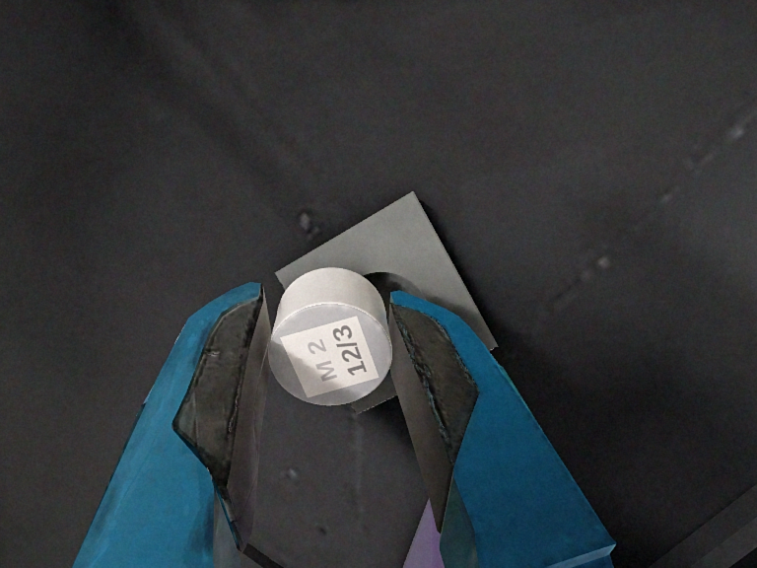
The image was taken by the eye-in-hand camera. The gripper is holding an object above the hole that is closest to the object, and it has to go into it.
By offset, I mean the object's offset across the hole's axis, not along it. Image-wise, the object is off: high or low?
High
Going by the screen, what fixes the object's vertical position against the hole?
Bring it lower
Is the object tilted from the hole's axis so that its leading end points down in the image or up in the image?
Up
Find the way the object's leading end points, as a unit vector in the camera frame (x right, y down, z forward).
[-0.10, -0.40, 0.91]
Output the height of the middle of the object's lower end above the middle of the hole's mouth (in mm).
19.1 mm
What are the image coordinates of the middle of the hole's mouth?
[381, 322]
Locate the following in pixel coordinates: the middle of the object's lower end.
[332, 317]
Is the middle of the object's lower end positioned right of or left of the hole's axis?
Left
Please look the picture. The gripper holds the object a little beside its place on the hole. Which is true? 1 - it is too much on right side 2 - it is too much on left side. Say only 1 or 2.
2
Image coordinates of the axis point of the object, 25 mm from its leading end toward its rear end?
[331, 354]
